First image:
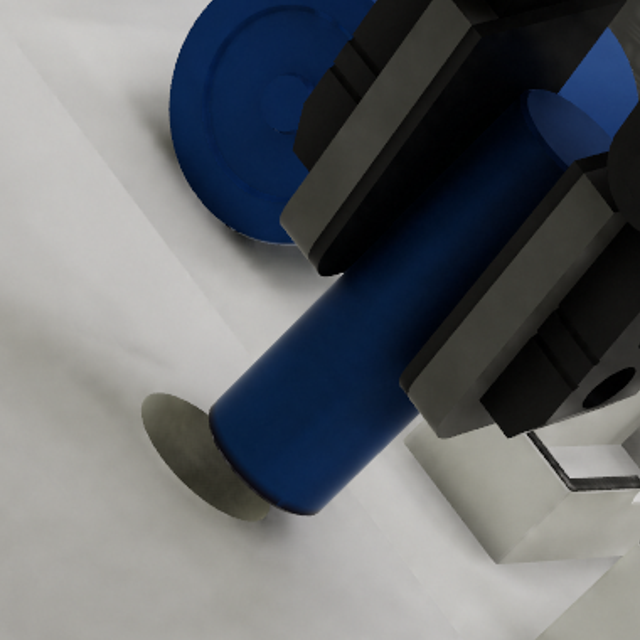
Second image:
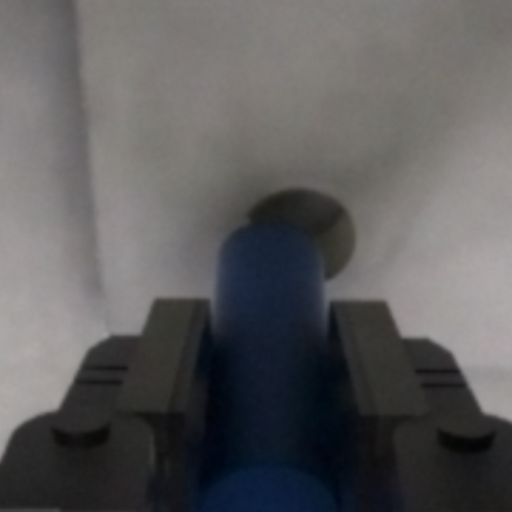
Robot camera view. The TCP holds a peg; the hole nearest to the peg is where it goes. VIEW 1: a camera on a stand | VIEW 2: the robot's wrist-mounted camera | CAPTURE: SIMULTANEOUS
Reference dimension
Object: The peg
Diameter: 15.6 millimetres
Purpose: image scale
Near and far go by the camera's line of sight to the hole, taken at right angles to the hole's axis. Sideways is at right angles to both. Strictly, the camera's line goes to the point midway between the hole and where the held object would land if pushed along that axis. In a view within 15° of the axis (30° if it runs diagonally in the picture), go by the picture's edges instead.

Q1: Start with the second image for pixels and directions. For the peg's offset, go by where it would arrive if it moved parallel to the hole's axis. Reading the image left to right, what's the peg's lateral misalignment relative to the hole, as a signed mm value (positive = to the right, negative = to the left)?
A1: -4.2 mm
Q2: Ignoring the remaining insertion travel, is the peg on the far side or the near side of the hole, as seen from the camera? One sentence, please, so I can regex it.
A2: It is on the far side.
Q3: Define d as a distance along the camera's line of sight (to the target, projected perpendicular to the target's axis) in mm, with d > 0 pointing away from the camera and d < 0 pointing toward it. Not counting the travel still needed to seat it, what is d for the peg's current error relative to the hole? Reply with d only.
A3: 1.5
